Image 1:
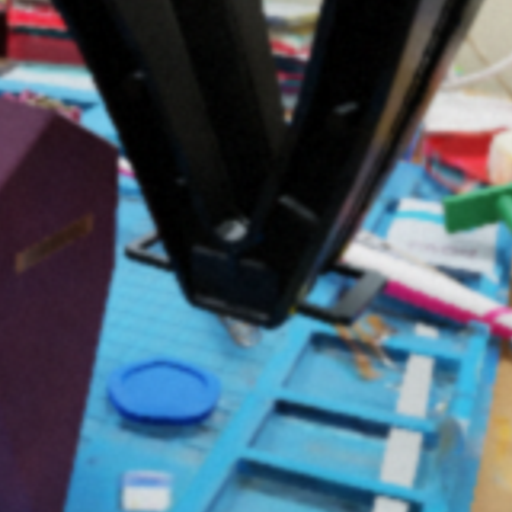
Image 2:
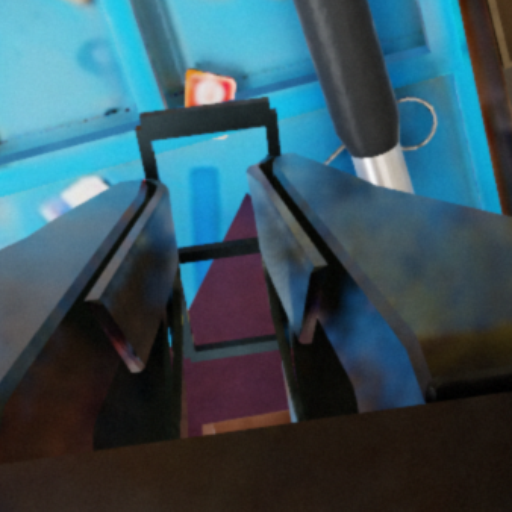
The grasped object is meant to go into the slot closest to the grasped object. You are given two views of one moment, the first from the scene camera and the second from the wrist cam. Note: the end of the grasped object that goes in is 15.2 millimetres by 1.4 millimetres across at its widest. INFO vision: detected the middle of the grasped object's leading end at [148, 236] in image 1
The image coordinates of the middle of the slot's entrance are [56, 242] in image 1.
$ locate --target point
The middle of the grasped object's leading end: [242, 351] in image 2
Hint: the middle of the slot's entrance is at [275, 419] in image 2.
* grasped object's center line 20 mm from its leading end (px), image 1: [278, 274]
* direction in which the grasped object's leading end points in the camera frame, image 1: [-0.82, -0.22, 0.53]
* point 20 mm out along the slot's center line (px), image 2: [254, 290]
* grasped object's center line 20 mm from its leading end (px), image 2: [221, 208]
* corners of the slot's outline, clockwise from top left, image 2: [213, 424], [335, 402], [337, 415], [213, 436]
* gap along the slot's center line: 14.0 mm
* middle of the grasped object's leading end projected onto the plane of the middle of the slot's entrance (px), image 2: [257, 442]
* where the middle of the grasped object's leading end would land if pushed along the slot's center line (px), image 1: [66, 213]

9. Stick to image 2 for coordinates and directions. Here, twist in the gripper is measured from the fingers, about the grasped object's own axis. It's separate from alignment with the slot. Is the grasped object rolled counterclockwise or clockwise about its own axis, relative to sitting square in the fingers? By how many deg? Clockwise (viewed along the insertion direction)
1° clockwise

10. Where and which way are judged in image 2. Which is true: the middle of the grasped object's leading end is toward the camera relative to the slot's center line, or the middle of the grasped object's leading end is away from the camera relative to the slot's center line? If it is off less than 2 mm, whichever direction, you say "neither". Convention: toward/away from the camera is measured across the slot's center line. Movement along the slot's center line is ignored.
toward

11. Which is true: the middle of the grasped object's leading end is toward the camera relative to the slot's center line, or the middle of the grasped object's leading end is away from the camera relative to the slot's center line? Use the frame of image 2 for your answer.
toward

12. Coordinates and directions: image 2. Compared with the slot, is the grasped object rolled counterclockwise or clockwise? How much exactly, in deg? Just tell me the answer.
1° clockwise

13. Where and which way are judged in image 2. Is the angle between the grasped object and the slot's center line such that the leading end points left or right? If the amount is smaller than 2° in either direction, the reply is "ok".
ok

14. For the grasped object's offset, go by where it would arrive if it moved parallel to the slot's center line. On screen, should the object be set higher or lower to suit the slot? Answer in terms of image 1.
lower
